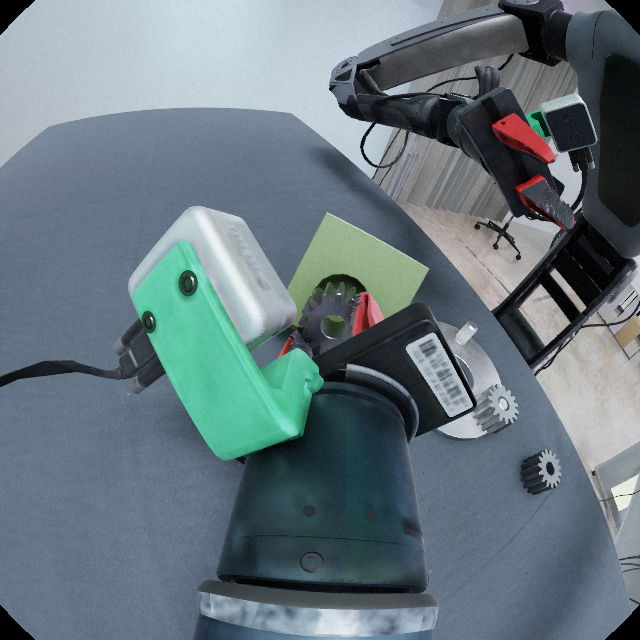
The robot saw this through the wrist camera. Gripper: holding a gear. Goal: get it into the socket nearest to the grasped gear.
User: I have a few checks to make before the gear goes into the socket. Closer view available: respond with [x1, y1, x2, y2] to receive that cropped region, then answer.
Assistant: [270, 250, 380, 360]
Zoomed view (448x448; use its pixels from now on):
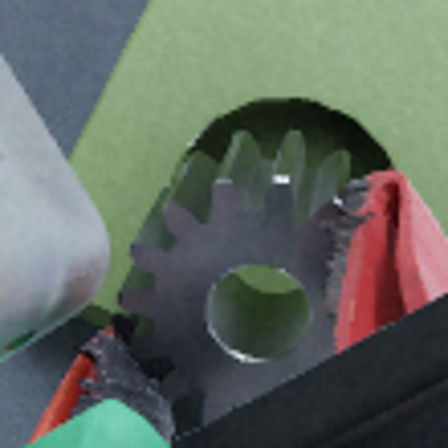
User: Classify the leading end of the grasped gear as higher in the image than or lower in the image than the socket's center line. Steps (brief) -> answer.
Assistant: Leading end at (274, 250), socket at (284, 218)
Gap along the axis ≈ 16.9 mm
Pushed straight in, it lands at (279, 233)
Its miss has a component of 15.4 px toward the bottom of the picture
Scale that way ≈ 5.48 px/mm
Offset = 15.4 / 5.48 = 2.8 mm
Answer: Lower
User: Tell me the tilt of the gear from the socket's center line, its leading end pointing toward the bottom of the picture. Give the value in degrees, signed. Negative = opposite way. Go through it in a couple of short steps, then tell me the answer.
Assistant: Leading end at (274, 250)
20 mm back along its center line: (262, 298)
If it were straight, that would be at (267, 274)
The difference has a component of 24.7 px toward the bottom of the picture
At about 6.48 px/mm, that's 24.7 / 6.48 = 3.8 mm
Its back end leans asin(3.8 / 20) = 11° that way, so its leading end points toward the top of the picture
Answer: -11
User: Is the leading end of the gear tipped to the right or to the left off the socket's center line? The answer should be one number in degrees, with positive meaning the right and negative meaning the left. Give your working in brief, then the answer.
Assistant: Leading end at (274, 250)
20 mm back along its center line: (262, 298)
If it were straight, that would be at (267, 274)
The difference has a component of 4.9 px to the left
At about 6.62 px/mm, that's 4.9 / 6.62 = 0.7 mm
Its back end leans asin(0.7 / 20) = 2° that way, so its leading end points to the right
Answer: 2
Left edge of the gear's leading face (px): (148, 246)
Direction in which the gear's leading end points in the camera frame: [0.15, -0.39, 0.91]
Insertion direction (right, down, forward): [0.11, -0.21, 0.97]
